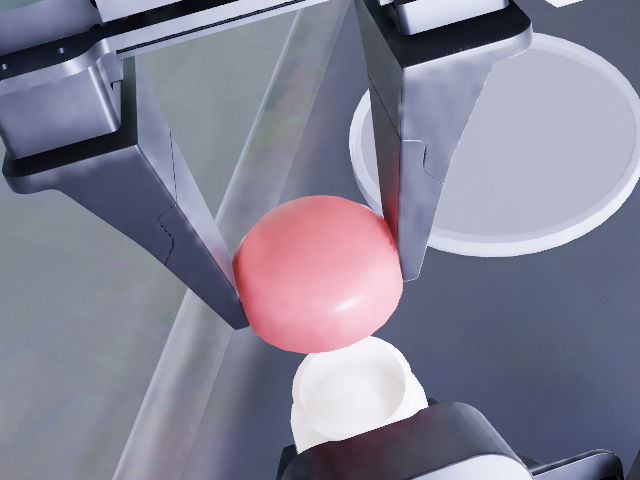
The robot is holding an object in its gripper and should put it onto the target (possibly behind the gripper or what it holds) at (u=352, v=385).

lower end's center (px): [321, 288]
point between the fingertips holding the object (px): [317, 300]
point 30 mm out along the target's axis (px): [337, 325]
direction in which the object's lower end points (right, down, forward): [0.18, 0.69, 0.71]
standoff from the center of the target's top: 36.6 mm
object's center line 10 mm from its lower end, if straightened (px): [316, 265]
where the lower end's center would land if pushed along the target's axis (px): [341, 364]
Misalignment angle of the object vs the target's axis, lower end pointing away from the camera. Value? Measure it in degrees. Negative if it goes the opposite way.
-5.5
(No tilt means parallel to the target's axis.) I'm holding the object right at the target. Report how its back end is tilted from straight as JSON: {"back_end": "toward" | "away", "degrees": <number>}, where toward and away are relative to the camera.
{"back_end": "away", "degrees": 5.5}
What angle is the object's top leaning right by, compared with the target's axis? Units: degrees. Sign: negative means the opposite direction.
-0.8
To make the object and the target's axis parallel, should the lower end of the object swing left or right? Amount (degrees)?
0.8° left
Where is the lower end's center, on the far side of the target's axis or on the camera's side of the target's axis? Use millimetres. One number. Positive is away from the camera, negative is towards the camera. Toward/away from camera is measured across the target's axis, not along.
7.6
